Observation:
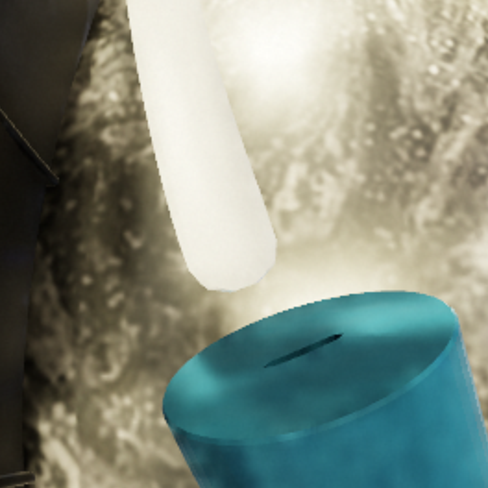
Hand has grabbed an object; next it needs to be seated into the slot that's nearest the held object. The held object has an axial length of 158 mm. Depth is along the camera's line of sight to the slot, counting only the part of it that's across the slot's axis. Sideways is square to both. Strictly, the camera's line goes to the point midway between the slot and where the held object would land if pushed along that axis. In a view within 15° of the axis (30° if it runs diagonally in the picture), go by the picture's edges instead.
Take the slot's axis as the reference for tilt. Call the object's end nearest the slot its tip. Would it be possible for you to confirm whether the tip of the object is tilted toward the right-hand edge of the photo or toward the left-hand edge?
It is tilted toward the right-hand edge.
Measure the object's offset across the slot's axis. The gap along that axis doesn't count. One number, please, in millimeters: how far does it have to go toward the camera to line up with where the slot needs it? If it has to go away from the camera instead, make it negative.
-8.0 mm
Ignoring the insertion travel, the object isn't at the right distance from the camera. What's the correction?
Move it farther from the camera.
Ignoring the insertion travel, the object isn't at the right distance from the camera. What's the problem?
It's too close to the camera.
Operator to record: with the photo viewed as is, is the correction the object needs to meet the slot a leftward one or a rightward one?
Rightward
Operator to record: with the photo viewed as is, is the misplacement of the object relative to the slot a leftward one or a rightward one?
Leftward
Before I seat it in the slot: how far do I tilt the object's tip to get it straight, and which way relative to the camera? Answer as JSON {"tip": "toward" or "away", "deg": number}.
{"tip": "away", "deg": 14}
